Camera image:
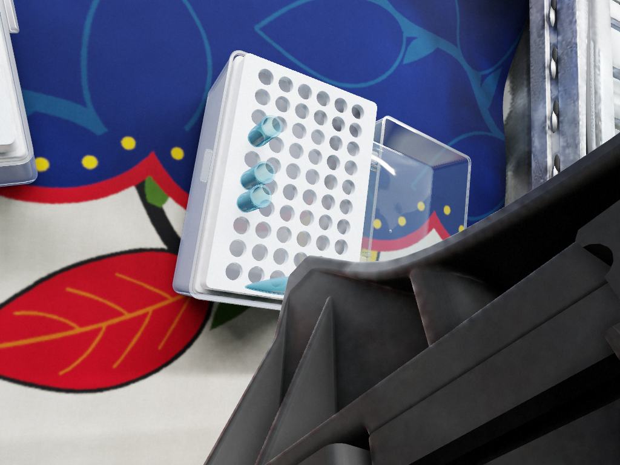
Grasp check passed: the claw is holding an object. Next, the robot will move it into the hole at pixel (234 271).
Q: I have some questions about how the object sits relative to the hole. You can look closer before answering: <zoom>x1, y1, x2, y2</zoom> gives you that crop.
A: <zoom>190, 240, 290, 340</zoom>
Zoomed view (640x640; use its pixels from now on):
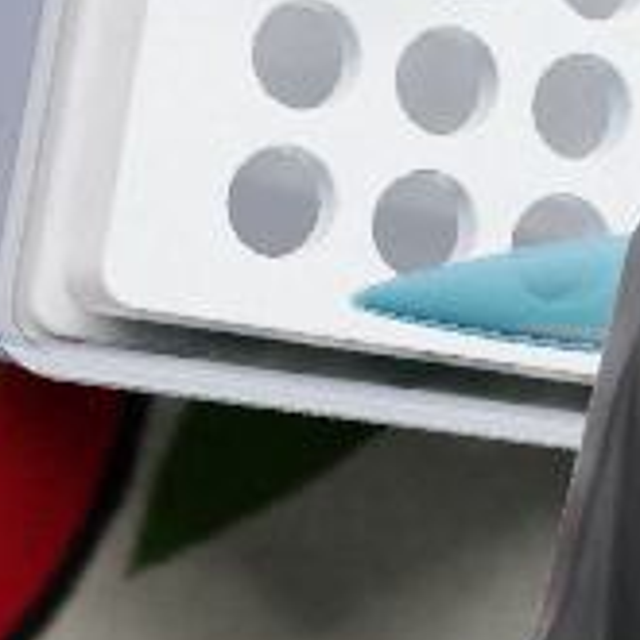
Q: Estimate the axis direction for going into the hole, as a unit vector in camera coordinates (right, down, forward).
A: [-0.46, 0.10, 0.88]
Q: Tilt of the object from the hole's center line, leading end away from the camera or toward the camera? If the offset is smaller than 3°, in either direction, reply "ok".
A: ok
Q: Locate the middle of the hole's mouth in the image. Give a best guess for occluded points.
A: (283, 203)
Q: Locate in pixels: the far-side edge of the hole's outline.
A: (338, 203)
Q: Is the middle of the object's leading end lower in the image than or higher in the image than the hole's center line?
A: lower
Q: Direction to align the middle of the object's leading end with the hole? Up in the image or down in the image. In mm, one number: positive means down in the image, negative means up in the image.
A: -6.7
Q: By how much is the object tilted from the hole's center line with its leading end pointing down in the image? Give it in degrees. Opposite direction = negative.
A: 1
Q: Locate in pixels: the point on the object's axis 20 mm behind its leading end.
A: (470, 297)
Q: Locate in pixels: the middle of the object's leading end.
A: (359, 299)
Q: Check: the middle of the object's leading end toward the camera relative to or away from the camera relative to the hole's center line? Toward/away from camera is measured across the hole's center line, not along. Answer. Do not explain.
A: away
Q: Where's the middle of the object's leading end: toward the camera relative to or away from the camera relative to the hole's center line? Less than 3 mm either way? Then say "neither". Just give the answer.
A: away
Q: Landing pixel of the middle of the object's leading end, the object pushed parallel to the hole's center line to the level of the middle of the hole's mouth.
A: (343, 299)
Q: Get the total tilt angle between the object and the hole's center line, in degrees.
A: 1°
